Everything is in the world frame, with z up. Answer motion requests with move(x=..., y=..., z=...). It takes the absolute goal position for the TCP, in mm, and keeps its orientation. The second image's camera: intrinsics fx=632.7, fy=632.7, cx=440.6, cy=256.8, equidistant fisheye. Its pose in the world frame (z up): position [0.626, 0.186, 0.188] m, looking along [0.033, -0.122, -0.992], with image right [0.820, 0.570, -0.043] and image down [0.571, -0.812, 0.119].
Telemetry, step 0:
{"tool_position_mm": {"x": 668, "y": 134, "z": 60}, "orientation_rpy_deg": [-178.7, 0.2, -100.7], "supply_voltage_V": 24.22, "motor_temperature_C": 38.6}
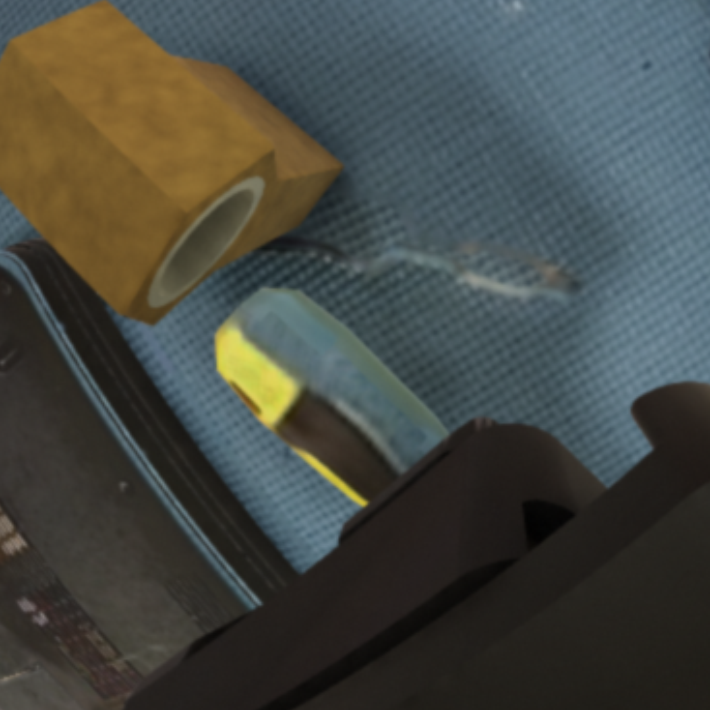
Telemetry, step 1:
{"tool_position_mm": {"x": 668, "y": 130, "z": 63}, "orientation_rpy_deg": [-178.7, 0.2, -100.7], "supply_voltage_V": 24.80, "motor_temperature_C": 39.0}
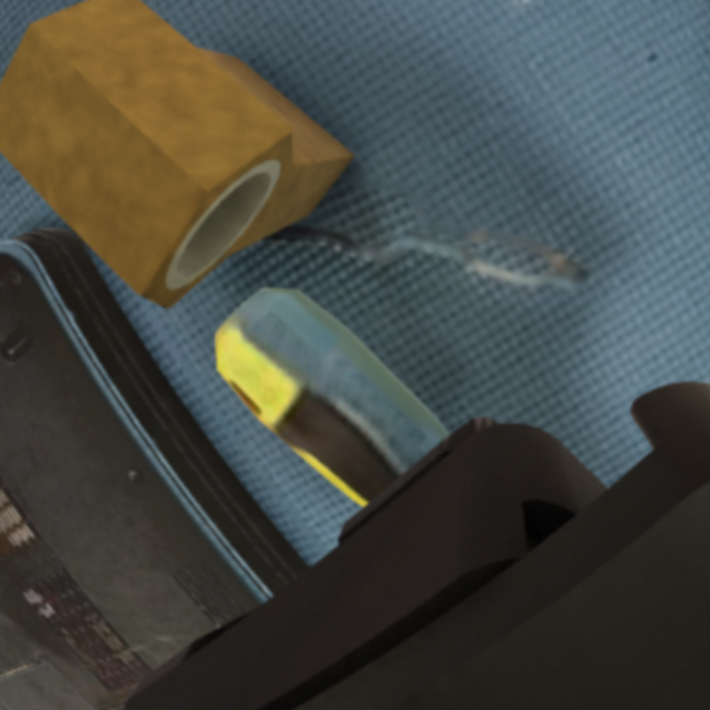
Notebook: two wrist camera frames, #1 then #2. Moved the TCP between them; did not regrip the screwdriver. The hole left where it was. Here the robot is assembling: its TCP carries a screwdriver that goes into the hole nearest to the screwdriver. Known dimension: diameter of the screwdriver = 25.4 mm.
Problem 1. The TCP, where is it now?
{"x": 668, "y": 130, "z": 63}
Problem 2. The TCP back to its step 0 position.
move(x=668, y=134, z=60)
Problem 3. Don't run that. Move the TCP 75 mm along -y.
move(x=668, y=55, z=63)
